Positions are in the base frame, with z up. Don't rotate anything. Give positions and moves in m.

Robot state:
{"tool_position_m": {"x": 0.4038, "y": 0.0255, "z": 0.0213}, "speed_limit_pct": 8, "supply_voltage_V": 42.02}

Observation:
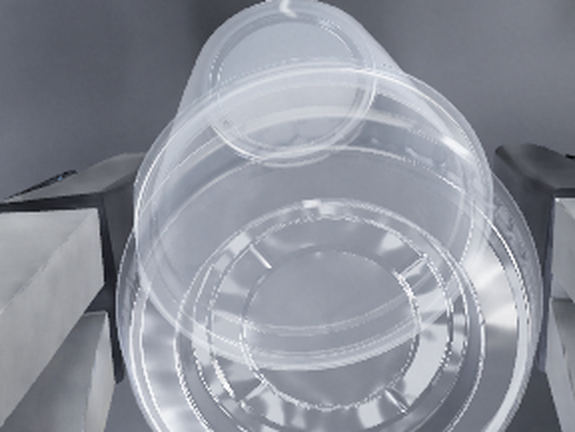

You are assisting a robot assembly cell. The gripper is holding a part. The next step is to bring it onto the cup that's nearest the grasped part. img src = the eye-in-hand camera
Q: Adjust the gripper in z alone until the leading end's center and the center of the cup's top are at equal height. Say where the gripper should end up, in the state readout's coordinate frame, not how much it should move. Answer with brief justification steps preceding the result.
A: Now at {"x": 0.4038, "y": 0.0255, "z": 0.0213}
Move by {"x": 0.0000, "y": 0.0000, "z": -0.0118}
x: 0.4038 + 0.0000 = 0.4038
y: 0.0255 + 0.0000 = 0.0255
z: 0.0213 - 0.0118 = 0.0095
Answer: {"x": 0.4038, "y": 0.0255, "z": 0.0095}
